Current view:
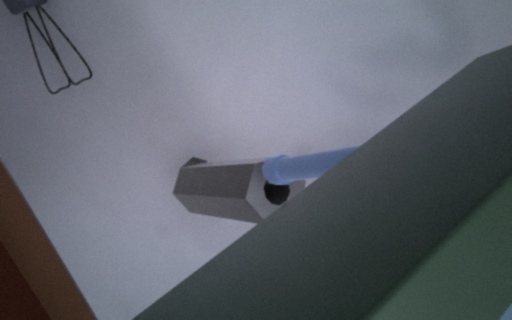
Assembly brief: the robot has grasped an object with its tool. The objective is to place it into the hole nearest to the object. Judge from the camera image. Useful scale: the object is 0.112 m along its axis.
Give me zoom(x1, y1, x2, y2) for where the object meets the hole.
zoom(190, 90, 350, 250)
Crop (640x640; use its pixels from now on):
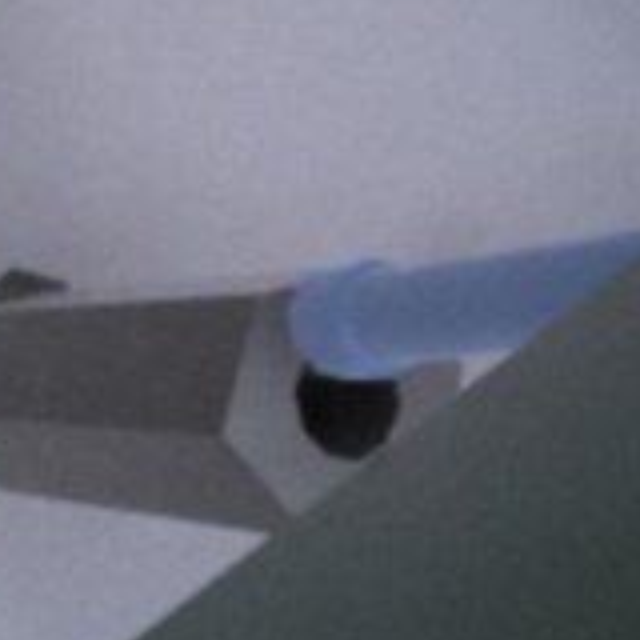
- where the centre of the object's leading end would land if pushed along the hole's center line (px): [303, 324]
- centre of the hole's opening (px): [346, 400]
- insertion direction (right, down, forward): [-0.45, 0.03, 0.89]
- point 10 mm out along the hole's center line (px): [423, 402]
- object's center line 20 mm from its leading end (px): [474, 306]
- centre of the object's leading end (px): [333, 323]
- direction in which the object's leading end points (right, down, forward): [-0.36, 0.07, 0.93]
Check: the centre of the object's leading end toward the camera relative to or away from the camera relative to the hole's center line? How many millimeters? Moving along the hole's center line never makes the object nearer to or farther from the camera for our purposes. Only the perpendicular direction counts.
3 mm toward
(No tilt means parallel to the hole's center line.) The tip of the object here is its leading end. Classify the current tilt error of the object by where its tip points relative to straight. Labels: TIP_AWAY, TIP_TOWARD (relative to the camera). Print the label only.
TIP_AWAY
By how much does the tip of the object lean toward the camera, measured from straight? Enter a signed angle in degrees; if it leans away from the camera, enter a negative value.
-5.3°
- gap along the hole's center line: 4 mm
